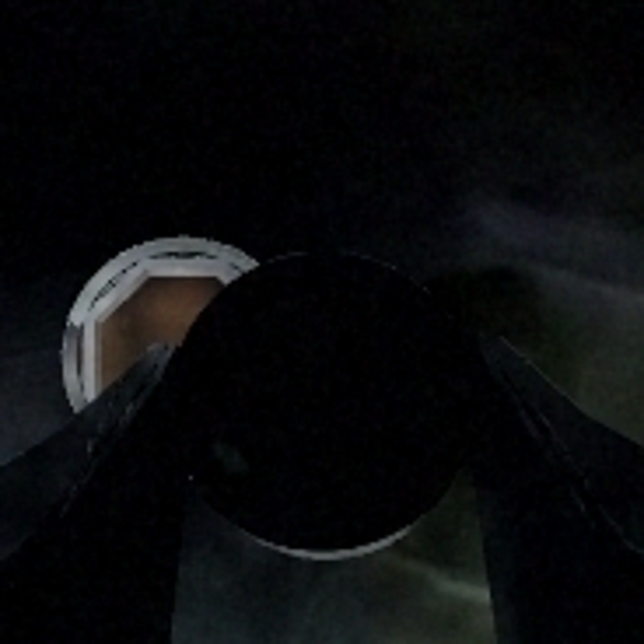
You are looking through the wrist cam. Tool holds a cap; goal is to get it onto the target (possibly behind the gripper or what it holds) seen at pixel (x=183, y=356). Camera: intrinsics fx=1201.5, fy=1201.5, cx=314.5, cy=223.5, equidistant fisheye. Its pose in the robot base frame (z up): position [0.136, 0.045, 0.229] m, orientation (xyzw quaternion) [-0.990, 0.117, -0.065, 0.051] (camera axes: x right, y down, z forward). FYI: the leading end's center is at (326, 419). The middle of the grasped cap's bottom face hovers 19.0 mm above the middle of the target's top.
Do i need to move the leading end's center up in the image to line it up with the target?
yes

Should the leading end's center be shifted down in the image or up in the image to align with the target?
up

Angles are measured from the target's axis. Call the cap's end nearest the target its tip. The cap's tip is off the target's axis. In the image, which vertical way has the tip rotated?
Down

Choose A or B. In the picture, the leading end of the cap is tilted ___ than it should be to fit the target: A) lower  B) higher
A

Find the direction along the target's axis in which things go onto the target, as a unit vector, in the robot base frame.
[0.00, 0.00, -1.00]

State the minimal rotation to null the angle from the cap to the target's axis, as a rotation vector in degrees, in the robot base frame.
[13, 6, 0]

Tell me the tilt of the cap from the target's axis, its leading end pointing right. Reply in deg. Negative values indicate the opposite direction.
9

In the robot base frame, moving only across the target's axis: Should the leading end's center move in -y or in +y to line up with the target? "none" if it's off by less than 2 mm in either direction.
+y

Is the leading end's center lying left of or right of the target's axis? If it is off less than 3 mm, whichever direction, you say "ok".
right

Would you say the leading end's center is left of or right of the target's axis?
right
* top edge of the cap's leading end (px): (327, 285)
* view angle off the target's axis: 1°
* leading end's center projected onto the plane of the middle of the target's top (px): (310, 413)
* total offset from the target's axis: 20.4 mm
